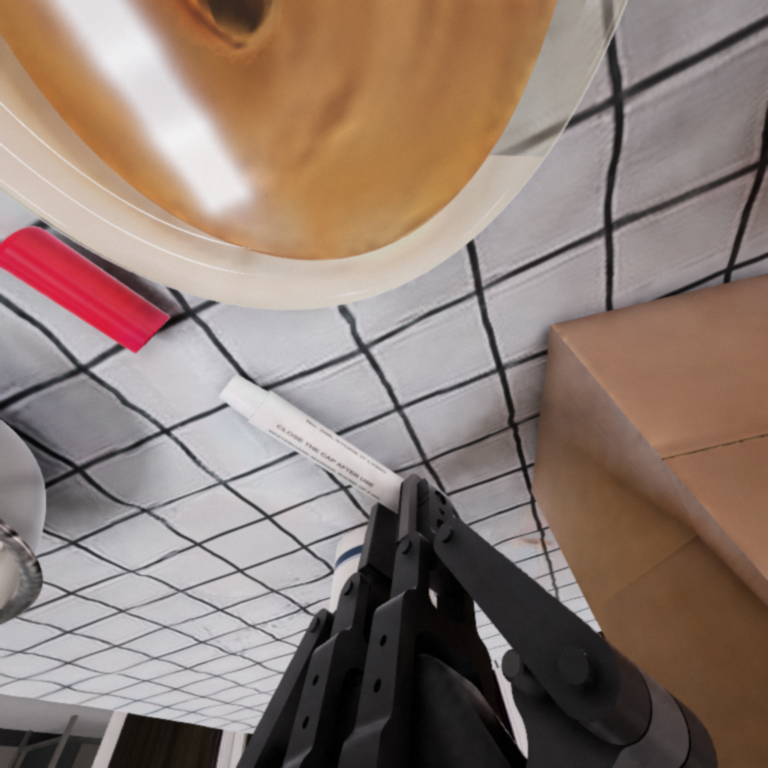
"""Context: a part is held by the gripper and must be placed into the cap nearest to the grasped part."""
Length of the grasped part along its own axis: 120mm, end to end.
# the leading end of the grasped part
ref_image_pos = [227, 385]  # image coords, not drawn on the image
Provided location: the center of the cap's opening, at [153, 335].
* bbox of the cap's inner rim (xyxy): [138, 320, 167, 350]
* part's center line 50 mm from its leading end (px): [330, 451]
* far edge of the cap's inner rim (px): [153, 335]
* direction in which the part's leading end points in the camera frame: [-0.75, -0.58, -0.31]
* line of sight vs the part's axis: 87°
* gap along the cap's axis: 28.9 mm
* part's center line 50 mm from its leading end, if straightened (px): [321, 447]
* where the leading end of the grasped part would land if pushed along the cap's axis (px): [153, 335]

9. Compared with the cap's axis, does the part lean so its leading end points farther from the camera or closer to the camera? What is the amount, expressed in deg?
farther, 14°

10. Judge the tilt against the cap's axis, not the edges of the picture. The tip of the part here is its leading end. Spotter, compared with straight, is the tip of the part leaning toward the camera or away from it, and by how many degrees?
Away from the camera, 14°

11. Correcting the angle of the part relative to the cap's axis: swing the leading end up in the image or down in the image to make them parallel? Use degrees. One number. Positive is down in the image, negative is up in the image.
-1

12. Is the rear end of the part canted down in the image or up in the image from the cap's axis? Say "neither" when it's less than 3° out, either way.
neither
